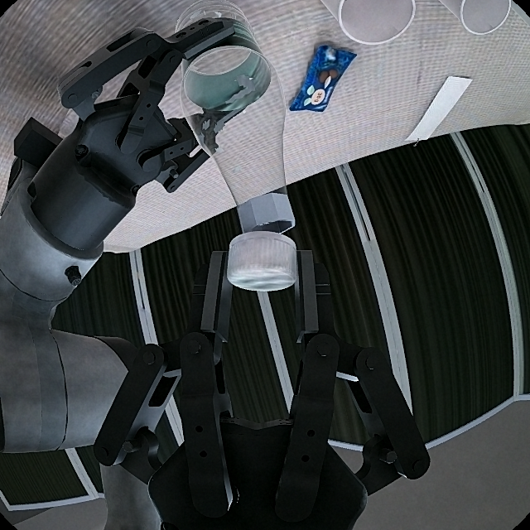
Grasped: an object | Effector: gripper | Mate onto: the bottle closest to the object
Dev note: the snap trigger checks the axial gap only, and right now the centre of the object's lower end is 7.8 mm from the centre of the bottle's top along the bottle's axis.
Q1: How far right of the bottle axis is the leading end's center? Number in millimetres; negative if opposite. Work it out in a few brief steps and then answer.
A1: Leading end at (262, 247), bottle at (270, 229)
Gap along the axis ≈ 7.8 mm
Pushed straight on, it lands at (258, 232)
Its miss has a component of 12.0 px left
Scale that way ≈ 2.08 px/mm
Offset = 12.0 / 2.08 = 5.8 mm
Final answer: -5.8
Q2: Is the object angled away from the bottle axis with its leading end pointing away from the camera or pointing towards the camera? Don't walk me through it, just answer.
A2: Away
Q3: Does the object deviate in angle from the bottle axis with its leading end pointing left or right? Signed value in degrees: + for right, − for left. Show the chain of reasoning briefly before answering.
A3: Leading end at (262, 247)
10 mm back along its center line: (262, 267)
If it were straight, that would be at (268, 268)
The difference has a component of 5.2 px left
At about 2.17 px/mm, that's 5.2 / 2.17 = 2.4 mm
Its tail end leans asin(2.4 / 10) = 14° that way, so its leading end points right
Final answer: 14
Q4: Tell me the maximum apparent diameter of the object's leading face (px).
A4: 66
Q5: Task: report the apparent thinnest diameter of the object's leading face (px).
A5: 31
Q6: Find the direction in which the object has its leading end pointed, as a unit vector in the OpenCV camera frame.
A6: [0.02, -0.92, 0.39]
